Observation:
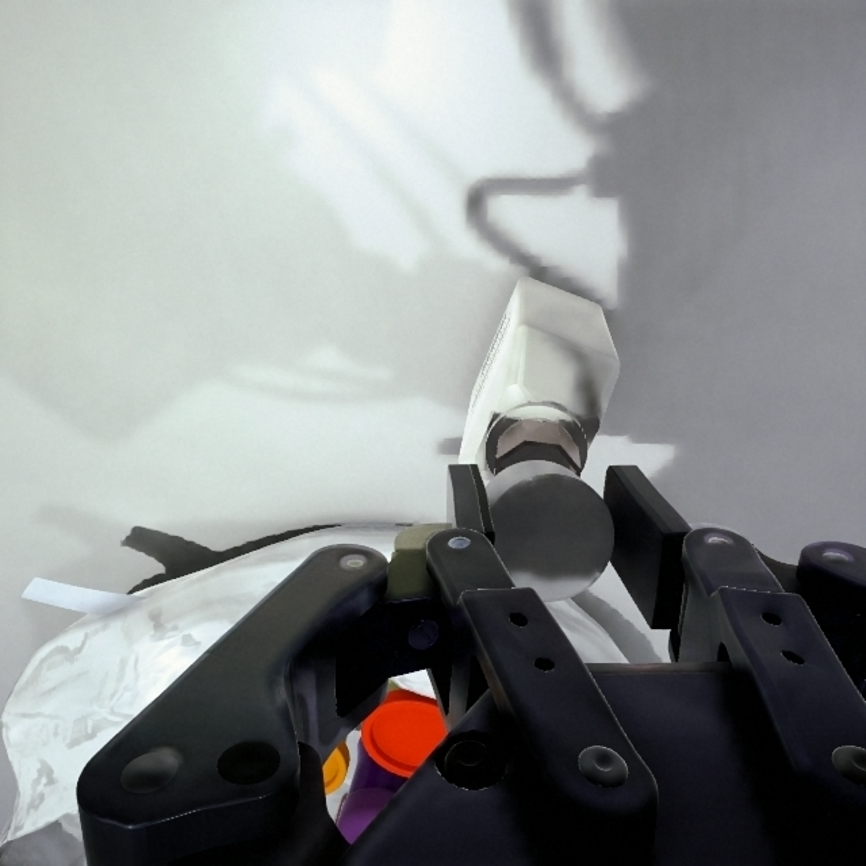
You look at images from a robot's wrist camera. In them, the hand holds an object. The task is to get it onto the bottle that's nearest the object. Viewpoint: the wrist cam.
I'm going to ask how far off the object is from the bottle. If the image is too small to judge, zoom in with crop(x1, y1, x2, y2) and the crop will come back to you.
crop(410, 360, 630, 580)
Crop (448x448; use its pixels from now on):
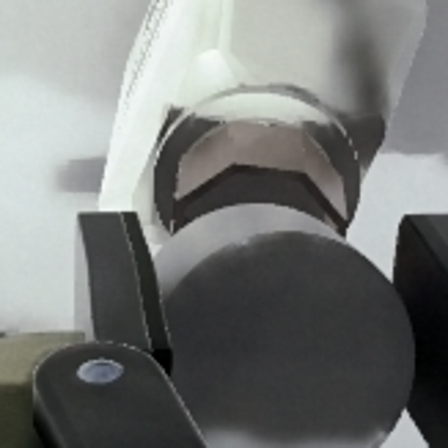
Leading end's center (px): (254,325)
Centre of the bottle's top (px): (256,245)
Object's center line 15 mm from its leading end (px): (279,357)
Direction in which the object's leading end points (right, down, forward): [-0.04, -0.12, 0.99]
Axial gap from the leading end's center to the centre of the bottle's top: 20.6 mm
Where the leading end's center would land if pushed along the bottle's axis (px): (253,243)
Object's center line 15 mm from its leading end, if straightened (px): (255,396)
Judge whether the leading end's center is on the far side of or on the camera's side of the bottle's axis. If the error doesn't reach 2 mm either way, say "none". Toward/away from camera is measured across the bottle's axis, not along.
none
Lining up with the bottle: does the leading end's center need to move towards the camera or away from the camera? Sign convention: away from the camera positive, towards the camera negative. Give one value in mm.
0.3
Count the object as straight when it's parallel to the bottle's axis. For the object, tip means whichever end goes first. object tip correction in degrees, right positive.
10.5
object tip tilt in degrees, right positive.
-10.5
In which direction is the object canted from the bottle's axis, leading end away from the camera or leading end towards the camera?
Away
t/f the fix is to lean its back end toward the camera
false
